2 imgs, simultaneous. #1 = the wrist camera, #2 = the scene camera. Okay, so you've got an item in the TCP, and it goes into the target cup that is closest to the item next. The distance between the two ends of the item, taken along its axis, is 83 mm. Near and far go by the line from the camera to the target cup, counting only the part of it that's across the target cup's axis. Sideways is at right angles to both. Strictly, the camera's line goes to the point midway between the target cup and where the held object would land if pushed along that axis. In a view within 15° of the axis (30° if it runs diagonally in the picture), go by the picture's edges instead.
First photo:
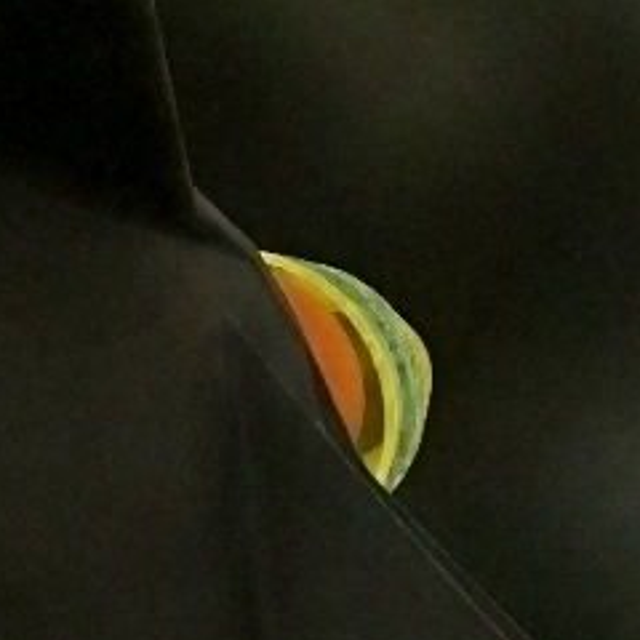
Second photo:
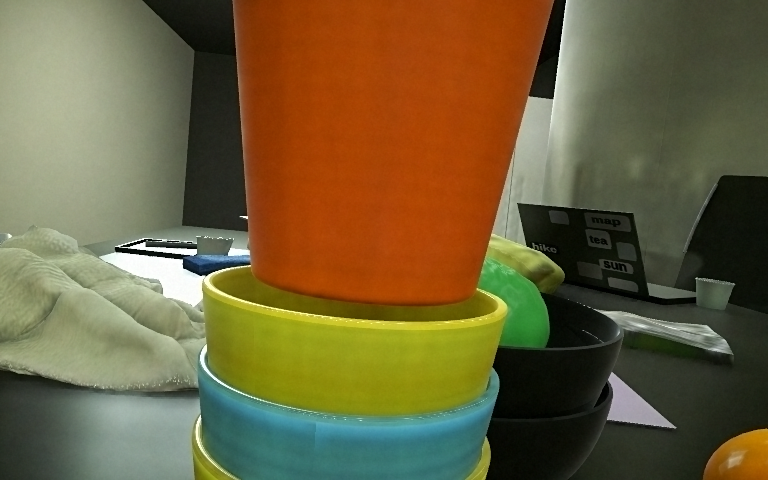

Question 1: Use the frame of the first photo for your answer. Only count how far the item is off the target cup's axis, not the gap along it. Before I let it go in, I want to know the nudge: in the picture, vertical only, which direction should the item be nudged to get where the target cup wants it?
Down
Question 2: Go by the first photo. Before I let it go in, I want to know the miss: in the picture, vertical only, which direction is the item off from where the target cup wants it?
Up
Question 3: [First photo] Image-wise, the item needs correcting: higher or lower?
Lower
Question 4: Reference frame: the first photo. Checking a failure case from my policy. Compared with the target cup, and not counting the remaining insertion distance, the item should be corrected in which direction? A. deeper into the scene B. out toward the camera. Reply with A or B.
A
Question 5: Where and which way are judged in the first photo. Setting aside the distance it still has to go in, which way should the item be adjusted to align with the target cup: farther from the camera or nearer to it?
Farther
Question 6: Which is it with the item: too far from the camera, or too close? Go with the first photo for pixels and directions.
Too close to the camera, 7 mm.
